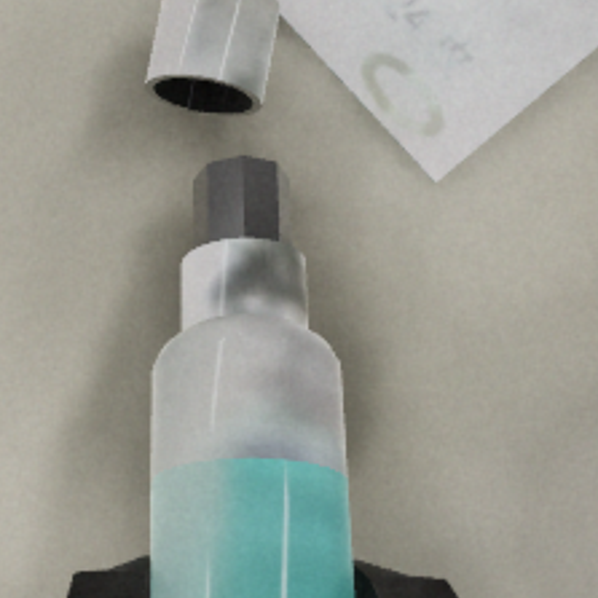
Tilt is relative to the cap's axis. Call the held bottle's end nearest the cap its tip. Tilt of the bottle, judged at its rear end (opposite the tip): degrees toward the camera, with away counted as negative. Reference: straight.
15°
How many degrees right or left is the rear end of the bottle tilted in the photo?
10° right.
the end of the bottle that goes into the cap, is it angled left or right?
left
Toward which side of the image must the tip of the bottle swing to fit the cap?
Right
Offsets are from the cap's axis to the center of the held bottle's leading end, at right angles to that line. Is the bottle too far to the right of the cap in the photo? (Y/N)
Y
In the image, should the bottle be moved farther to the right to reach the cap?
No
